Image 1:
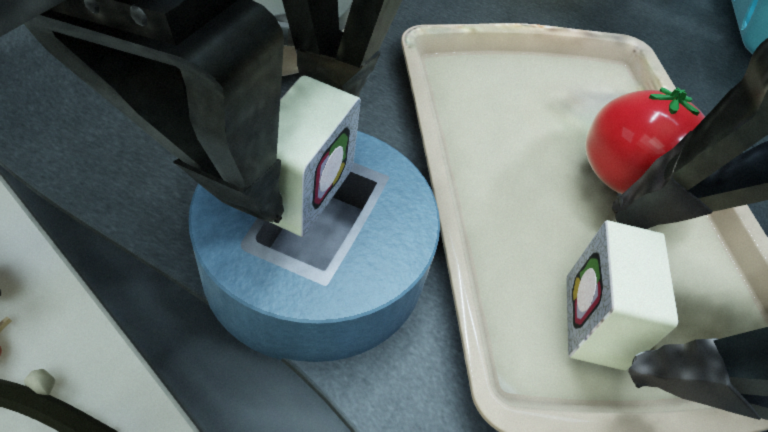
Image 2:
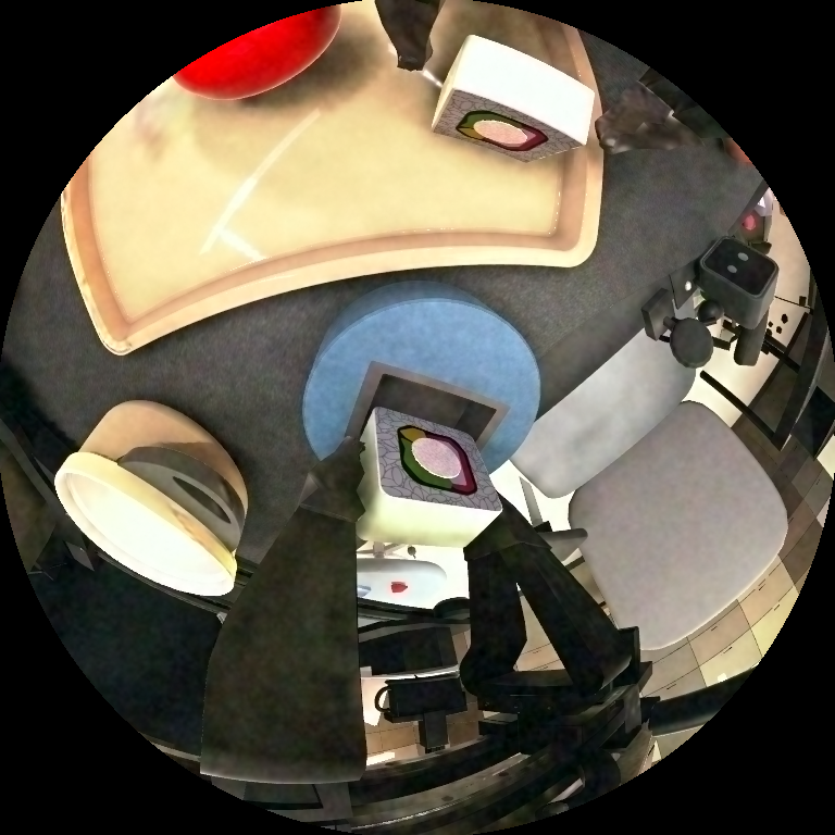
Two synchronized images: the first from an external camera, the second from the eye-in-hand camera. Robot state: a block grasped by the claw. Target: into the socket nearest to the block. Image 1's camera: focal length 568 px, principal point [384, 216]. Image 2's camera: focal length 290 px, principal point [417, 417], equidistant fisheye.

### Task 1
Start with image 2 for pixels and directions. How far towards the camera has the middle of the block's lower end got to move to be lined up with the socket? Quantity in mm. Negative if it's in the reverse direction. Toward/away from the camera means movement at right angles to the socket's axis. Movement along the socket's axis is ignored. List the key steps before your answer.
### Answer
Image 2: leading end at [412, 442], socket at [428, 423]
Image 1: leading end at [302, 191], socket at [318, 209]
Let g be the gap along the axis, d the offset away from image 2's camera, and s the offset to the right in image 2
s ≈ -7.0 mm
In image 2 it looks 4.8 mm out along the axis: 0.63 g + 0.77 d + 0.04 s = 4.8
In image 1 it looks -5.9 mm across the axis (right is positive): -0.98 d + 0.18 s = -5.9
Solving: g = 2.3 mm, d = 4.7 mm
So: +4.7
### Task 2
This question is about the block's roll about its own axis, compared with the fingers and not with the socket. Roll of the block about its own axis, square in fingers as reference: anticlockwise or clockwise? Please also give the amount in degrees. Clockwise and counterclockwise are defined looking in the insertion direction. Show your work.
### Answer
Across its leading end, its midline runs from [363, 429] to [455, 453]
Square in the fingers, that would run from [365, 426] to [453, 456]
So it's rolled about 5° anticlockwise
So: anticlockwise, 5°
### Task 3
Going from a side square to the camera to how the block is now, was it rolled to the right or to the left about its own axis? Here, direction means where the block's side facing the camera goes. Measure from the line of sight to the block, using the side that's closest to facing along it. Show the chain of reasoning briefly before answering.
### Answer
Across its leading end, its midline runs from [363, 429] to [455, 453]
Square to the camera, that would run from [362, 452] to [462, 431]
So it's rolled about 34° to the right
So: right
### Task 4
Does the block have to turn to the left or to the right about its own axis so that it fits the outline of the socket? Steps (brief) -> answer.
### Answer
Across its leading end, its midline runs from [363, 429] to [455, 453]
Matched to the socket, that would run from [363, 431] to [456, 452]
So it's rolled about 2° to the right
So: left
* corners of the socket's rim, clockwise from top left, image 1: [311, 155], [378, 182], [326, 272], [251, 239]
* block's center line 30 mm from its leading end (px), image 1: [303, 129]
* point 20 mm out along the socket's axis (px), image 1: [320, 171]
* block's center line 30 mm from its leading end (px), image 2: [427, 512]
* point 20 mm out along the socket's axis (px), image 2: [440, 464]
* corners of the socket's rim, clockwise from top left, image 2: [383, 372], [498, 408], [462, 461], [357, 439]
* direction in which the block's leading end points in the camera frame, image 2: [-0.15, -0.59, 0.79]
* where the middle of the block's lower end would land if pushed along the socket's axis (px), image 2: [411, 438]
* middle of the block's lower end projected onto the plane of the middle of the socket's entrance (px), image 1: [302, 195]
